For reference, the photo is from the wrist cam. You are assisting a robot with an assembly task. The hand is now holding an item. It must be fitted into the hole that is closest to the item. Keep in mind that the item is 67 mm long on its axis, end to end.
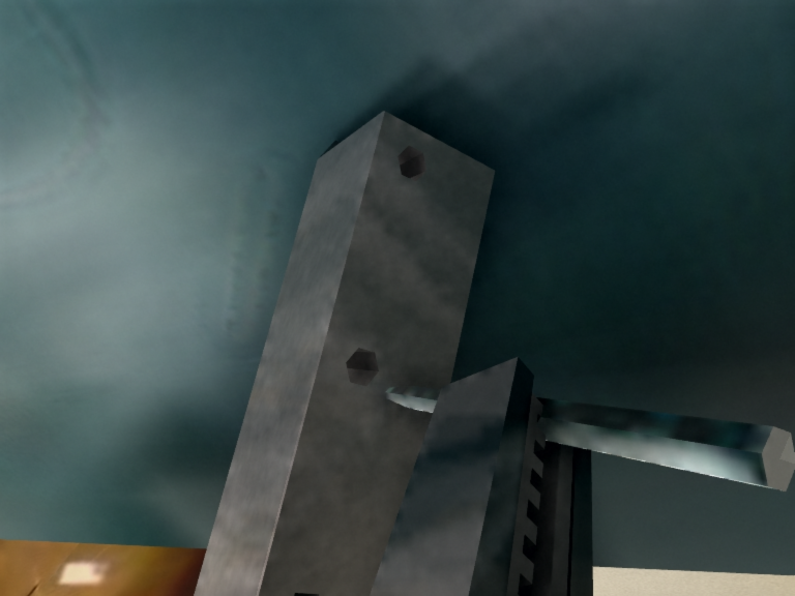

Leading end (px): (390, 393)
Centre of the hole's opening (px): (362, 367)
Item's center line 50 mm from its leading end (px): (612, 429)
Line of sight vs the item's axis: 30 degrees
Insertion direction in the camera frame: [-0.51, 0.07, 0.86]
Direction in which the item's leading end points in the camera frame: [-0.51, 0.07, 0.86]
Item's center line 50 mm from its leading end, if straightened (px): (612, 430)
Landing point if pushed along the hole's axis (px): (386, 393)
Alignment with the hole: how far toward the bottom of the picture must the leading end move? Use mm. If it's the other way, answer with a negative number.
-4.2
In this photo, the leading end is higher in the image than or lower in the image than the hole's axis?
Lower
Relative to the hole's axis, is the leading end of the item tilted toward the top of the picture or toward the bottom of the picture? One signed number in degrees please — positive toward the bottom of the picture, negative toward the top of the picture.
0
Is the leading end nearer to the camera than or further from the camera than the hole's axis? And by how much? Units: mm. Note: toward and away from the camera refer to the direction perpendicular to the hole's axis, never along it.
Further, 5.8 mm
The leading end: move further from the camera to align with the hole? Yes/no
No
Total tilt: 0 degrees
